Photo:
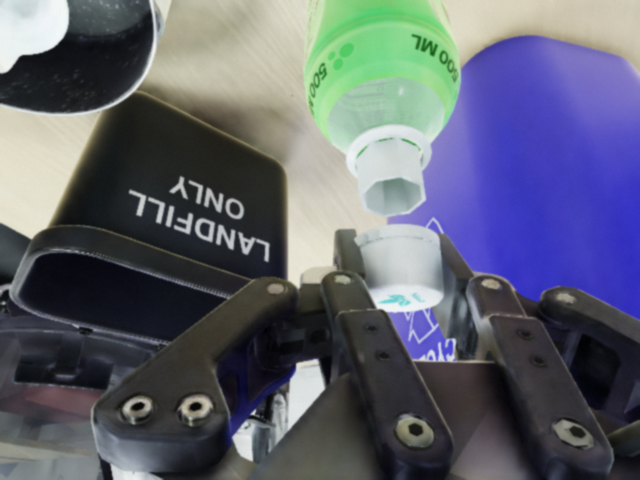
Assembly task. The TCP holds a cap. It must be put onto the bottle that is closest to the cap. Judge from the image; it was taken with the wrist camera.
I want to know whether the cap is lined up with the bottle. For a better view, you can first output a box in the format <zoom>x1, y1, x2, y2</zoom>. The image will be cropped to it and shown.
<zoom>320, 130, 530, 340</zoom>
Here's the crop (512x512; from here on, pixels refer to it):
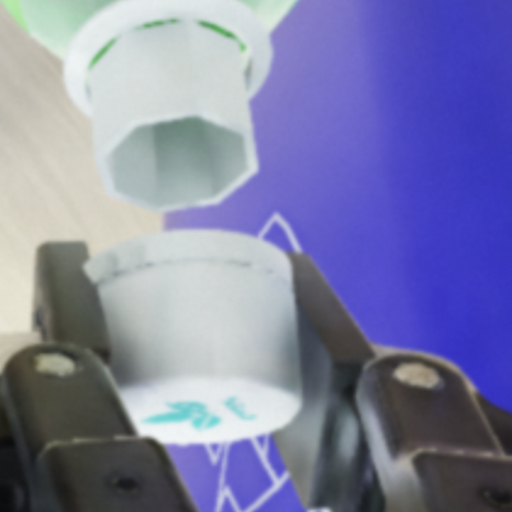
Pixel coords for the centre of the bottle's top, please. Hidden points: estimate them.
(176, 164)
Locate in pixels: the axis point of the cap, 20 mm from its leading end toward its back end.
(191, 410)
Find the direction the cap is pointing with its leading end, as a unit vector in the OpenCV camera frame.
[0.01, -0.91, 0.42]
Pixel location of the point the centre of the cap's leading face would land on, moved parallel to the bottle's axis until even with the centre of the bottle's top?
(174, 182)
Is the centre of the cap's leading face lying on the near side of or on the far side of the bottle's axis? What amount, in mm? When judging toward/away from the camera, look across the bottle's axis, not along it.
far side, 4.4 mm
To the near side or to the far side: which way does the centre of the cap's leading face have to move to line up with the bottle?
near side
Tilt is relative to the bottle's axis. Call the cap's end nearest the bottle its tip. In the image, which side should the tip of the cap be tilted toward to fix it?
Left
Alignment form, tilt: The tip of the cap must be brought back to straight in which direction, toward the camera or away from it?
The tip must be brought back 8° away from the camera.
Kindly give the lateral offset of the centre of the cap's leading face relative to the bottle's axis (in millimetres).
4.4 mm
